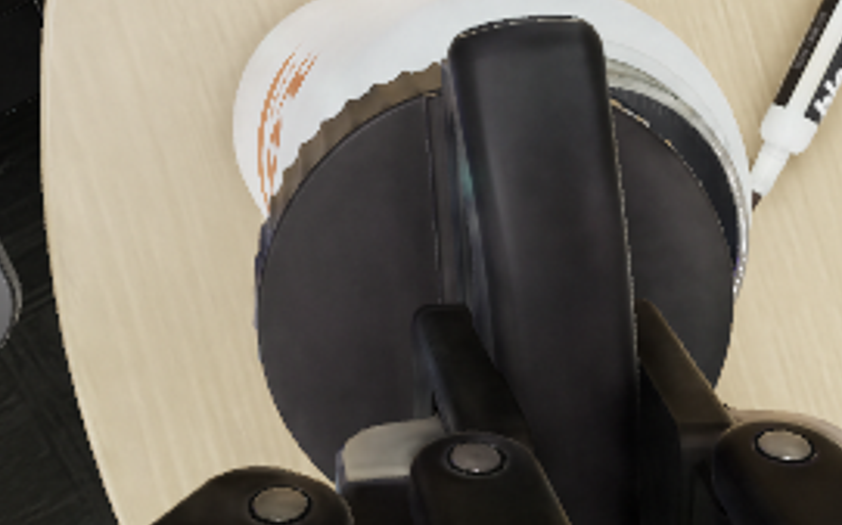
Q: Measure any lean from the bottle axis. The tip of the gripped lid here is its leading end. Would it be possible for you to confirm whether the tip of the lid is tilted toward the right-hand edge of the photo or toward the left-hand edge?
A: It is tilted toward the right-hand edge.
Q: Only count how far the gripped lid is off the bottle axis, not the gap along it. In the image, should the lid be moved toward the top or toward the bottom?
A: Top
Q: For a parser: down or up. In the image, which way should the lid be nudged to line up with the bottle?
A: up
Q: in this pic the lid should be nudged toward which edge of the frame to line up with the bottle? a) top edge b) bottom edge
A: a
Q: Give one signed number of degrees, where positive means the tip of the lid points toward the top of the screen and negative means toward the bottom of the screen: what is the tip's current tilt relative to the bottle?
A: 6
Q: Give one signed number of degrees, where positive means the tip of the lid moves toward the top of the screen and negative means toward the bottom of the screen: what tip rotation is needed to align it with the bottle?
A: -6
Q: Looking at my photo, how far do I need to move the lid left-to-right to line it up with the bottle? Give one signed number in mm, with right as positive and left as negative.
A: +24.2 mm
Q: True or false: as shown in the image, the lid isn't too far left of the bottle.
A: False
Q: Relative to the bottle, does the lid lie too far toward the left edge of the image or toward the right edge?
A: It lies too far toward the left edge.
